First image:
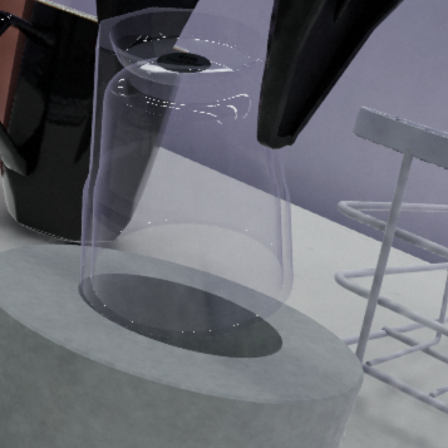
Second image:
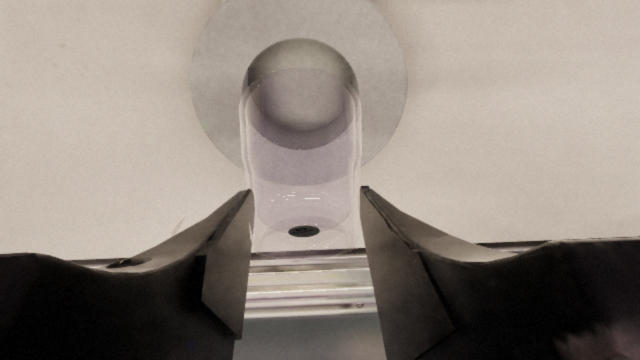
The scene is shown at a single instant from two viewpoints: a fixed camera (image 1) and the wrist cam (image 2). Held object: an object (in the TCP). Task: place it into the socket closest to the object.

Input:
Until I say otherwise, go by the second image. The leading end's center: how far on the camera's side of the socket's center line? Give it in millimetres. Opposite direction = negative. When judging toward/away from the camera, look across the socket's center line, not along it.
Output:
-3.0

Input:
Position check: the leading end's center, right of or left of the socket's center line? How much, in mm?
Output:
0.1 mm left

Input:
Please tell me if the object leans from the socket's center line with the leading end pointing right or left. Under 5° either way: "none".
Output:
none

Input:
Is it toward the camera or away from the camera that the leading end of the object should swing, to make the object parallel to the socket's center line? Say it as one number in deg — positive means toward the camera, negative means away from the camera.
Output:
-25

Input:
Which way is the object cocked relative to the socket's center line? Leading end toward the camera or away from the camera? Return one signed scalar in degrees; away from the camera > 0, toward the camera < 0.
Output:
-25
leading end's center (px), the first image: [188, 273]
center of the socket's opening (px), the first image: [183, 312]
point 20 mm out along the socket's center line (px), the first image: [201, 253]
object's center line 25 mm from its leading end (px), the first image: [188, 201]
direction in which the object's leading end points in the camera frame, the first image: [-0.10, 0.78, 0.62]
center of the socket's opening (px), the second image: [300, 99]
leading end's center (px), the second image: [300, 114]
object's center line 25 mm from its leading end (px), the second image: [302, 153]
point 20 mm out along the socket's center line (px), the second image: [301, 114]
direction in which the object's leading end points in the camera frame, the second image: [-0.06, -0.86, 0.50]
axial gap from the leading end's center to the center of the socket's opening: 13.3 mm
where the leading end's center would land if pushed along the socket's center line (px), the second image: [300, 104]
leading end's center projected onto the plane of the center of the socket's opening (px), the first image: [176, 313]

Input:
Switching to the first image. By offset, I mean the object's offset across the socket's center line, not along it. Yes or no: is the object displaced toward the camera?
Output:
Yes

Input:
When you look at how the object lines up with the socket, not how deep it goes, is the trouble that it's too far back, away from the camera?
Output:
No

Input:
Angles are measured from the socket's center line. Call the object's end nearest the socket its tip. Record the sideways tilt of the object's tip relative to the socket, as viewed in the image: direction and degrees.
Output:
Right, 14°
